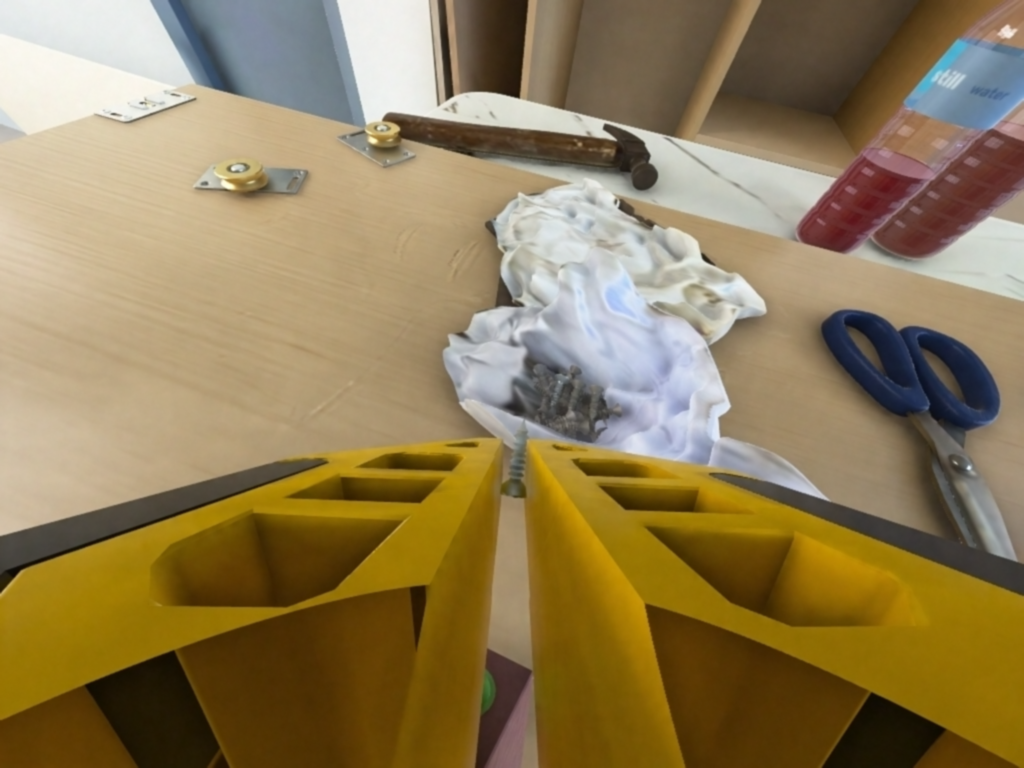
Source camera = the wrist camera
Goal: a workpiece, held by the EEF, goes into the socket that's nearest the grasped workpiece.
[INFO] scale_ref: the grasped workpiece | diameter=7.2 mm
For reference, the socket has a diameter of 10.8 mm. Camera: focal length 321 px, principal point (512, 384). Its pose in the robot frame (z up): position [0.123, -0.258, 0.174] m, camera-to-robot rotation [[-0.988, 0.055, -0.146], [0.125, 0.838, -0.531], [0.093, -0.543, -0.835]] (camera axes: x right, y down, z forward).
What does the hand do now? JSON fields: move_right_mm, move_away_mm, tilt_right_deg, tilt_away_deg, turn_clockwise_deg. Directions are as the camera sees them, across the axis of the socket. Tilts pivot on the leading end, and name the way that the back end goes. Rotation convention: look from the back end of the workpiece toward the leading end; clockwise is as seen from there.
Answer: {"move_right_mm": -4.7, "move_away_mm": -7.3, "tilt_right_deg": 0, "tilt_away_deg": 0, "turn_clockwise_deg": 0}
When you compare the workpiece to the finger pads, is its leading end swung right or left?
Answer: Left
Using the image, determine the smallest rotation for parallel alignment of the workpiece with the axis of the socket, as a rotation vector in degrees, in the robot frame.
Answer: [0, 0, 0]
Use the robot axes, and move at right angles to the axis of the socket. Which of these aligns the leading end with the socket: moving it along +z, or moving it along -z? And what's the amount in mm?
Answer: 6 mm +z
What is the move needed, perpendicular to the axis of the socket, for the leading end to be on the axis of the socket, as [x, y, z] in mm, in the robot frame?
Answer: [5.6, 2.1, 6.2]
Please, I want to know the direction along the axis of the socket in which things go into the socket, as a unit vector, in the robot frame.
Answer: [0.21, 0.85, -0.48]
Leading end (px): (512, 495)
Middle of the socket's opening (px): (460, 686)
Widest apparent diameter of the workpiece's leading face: 34 px
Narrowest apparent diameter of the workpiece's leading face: 9 px
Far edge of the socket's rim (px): (465, 663)
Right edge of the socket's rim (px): (490, 691)
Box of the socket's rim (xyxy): [430, 662, 490, 715]
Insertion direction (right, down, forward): [-0.15, 0.99, -0.08]
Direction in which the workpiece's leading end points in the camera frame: [-0.15, 0.99, -0.08]
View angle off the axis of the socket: 51°
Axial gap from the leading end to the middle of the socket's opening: 33 mm
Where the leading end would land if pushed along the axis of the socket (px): (489, 659)
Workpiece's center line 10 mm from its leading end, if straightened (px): (519, 448)
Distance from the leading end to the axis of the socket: 9 mm
